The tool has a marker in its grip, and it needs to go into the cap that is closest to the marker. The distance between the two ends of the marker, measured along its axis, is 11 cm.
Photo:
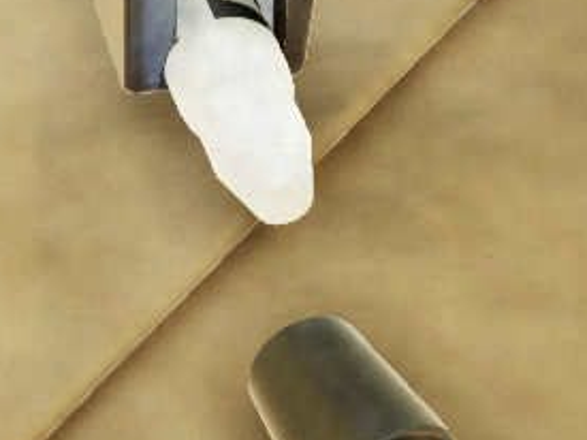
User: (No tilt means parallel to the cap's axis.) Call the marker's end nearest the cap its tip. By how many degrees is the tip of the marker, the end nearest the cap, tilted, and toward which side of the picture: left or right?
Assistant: 11° to the left

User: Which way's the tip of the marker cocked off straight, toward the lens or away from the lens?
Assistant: Away

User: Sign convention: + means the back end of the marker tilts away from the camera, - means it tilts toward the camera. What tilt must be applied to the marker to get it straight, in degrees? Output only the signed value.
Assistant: +5

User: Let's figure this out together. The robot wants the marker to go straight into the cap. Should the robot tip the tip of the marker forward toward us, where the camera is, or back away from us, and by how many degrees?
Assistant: Forward toward us, 5 degrees.

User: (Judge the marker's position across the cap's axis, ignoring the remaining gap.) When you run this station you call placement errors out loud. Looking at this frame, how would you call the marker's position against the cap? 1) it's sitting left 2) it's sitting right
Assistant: 2
